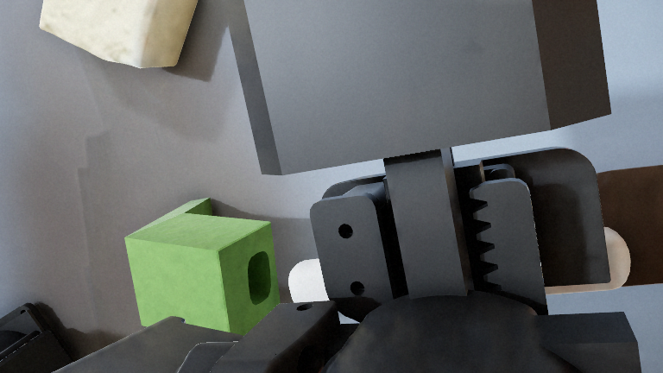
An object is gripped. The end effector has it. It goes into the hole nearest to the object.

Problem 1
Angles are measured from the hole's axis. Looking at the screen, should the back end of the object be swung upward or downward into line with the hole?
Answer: downward

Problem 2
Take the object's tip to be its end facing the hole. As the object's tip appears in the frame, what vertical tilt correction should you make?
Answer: Tip tilted up

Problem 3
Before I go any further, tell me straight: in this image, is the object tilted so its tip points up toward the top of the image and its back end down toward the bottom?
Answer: No

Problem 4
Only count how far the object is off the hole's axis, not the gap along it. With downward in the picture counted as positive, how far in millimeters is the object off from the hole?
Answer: +1.8 mm

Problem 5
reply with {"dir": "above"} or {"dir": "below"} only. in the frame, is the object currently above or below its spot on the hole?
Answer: {"dir": "below"}

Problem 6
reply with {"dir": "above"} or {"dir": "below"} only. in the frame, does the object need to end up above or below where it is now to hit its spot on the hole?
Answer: {"dir": "above"}

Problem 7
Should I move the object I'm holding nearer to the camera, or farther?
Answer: I should move it nearer.

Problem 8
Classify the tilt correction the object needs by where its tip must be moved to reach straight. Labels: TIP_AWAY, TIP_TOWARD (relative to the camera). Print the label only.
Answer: TIP_AWAY

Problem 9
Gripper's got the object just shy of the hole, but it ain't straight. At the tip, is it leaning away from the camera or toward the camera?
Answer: Toward
